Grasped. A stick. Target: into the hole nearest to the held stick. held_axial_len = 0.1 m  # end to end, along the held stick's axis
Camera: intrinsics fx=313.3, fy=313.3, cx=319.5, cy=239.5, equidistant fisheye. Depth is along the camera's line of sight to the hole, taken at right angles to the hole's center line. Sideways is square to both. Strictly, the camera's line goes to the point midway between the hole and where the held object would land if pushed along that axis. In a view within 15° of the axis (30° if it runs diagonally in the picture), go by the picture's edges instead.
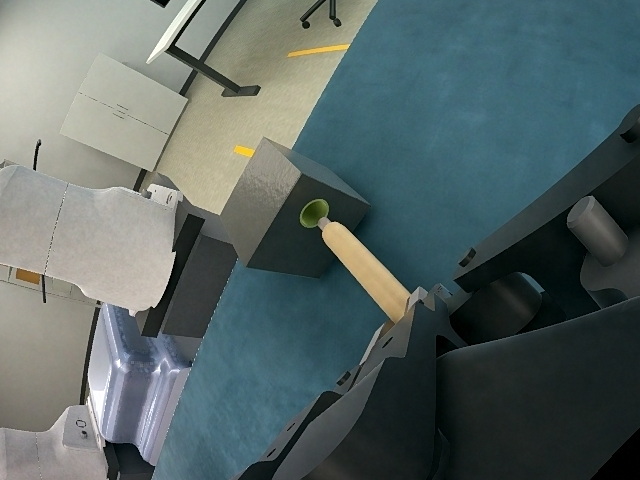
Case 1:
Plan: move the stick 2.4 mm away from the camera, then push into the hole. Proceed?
Not yet. Swing the stick's rear end 4° towards the camera, pivoting on its leading end. Then make that move, and push it straight in.
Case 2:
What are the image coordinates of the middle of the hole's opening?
[314, 213]
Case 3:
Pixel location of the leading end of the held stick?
[321, 220]
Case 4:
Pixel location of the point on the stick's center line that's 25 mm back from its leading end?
[350, 252]
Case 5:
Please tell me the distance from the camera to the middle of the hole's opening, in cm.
16.7 cm
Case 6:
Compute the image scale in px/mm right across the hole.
1.9
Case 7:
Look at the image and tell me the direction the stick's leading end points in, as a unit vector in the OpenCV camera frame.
[-0.53, -0.61, 0.59]
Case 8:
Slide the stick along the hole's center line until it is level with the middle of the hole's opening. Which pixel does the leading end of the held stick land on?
[312, 211]
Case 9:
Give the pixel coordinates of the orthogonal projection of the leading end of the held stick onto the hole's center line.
[323, 223]
